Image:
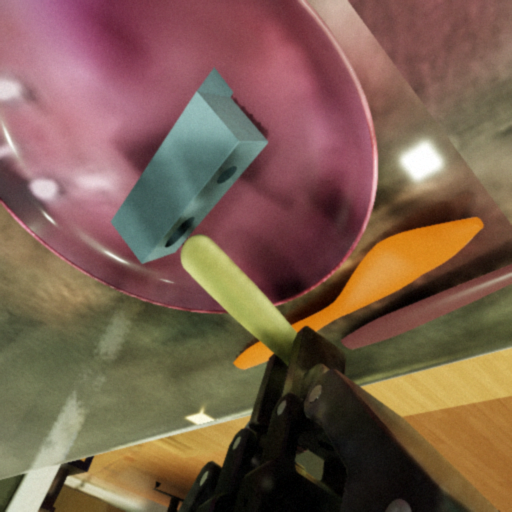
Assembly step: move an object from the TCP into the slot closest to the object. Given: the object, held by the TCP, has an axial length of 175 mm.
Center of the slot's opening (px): (179, 232)
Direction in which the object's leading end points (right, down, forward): [-0.70, -0.69, 0.16]
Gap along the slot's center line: 4.5 mm
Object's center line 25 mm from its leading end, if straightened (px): (220, 286)
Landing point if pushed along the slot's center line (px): (179, 234)

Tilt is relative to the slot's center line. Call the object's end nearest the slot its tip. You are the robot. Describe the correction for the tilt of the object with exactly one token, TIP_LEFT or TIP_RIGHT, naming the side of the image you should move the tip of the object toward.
TIP_RIGHT

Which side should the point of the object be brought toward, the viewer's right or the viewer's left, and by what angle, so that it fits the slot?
The viewer's right, 6°

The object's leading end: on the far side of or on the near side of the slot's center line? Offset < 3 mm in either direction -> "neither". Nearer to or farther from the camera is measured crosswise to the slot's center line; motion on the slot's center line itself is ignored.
neither
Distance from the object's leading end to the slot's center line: 2.1 mm
